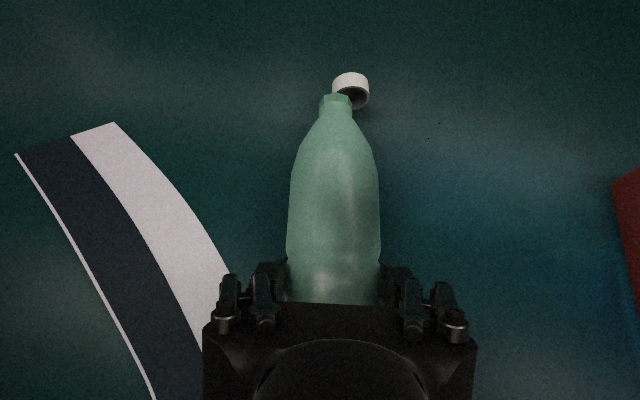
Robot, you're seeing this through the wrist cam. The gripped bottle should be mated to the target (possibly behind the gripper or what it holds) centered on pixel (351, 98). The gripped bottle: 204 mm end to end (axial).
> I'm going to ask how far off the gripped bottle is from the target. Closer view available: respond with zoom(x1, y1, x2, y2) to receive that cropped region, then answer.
zoom(230, 20, 420, 210)
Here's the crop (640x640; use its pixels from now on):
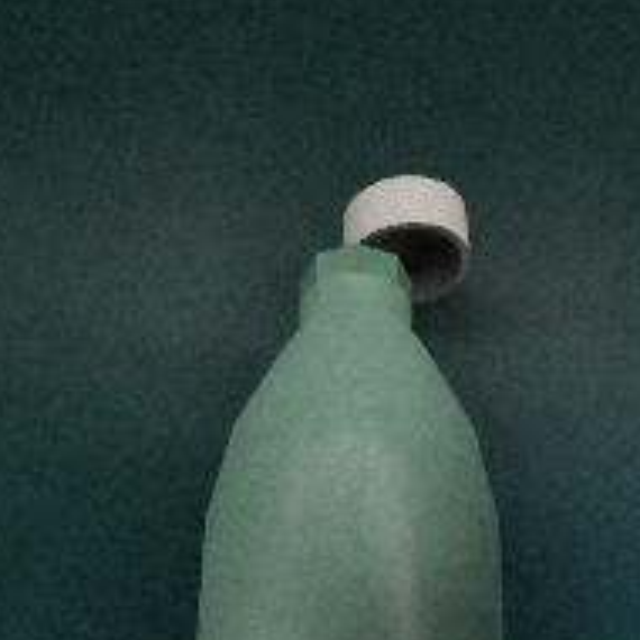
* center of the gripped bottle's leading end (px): (355, 280)
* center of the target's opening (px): (407, 265)
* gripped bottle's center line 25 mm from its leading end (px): (354, 372)
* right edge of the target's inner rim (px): (462, 260)
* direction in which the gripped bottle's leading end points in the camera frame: [0.03, -0.91, 0.41]
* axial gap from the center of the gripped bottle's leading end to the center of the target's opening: 16 mm
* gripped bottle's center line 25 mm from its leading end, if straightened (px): (361, 373)
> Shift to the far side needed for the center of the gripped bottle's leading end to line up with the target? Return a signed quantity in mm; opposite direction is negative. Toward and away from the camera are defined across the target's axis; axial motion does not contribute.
16
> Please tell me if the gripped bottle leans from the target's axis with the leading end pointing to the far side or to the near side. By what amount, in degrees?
1° to the far side
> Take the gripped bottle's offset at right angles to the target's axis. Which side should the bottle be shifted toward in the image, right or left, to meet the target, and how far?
Right, 12 mm
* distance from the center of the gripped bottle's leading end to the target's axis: 20 mm
